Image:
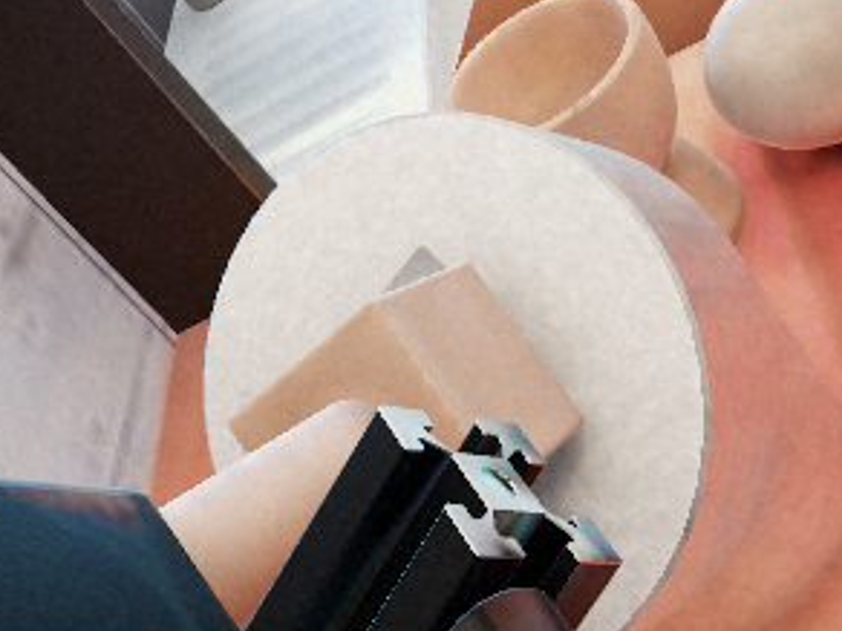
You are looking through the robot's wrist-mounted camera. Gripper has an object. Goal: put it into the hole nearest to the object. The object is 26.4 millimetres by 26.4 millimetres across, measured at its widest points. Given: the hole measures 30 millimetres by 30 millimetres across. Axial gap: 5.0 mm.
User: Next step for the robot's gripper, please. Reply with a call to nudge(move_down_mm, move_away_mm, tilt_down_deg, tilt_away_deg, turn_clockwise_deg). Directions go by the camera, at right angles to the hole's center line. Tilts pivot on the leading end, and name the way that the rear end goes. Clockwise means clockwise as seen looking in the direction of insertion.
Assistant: nudge(-0.5, 7.2, -10, 4, -13)
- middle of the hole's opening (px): (428, 391)
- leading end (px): (457, 391)
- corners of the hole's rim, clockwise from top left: (421, 242), (566, 389), (436, 547), (304, 392)
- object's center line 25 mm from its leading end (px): (385, 438)
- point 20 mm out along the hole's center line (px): (358, 398)
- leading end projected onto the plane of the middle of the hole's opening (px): (473, 389)
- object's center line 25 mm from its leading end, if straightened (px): (368, 401)
